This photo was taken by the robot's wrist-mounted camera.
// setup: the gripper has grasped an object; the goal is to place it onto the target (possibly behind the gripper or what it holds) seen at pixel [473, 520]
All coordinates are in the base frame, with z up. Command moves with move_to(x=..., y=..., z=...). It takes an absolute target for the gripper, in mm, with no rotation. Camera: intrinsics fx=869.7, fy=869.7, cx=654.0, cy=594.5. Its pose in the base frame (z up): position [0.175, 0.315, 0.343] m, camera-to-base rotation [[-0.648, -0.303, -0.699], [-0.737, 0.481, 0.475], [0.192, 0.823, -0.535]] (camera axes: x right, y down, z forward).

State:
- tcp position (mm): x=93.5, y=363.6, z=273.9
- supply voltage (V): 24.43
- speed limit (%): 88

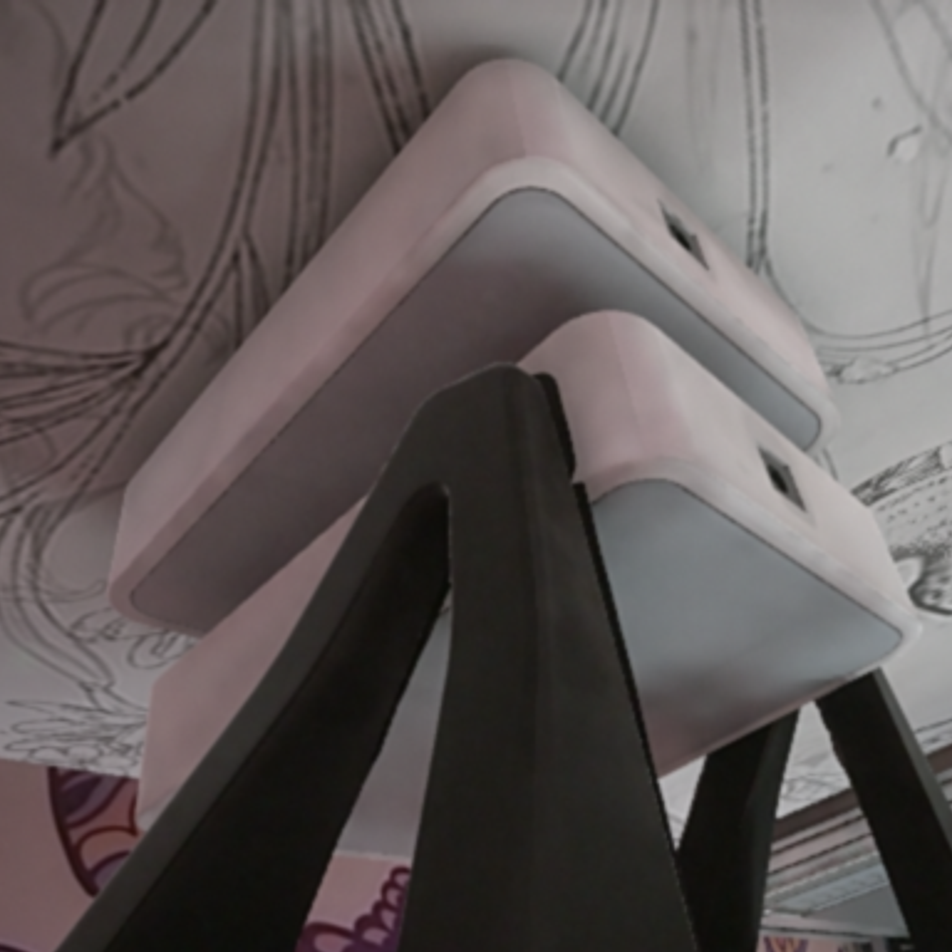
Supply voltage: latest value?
24.43 V
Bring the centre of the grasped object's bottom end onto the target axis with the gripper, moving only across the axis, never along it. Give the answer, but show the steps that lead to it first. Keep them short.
Now at x=93.5, y=363.6, z=273.9
Move by x=10.1, y=-3.9, z=0.0
x: 93.5 + 10.1 = 103.6
y: 363.6 - 3.9 = 359.7
z: 273.9 + 0.0 = 273.9
Answer: move_to(x=103.6, y=359.7, z=273.9)
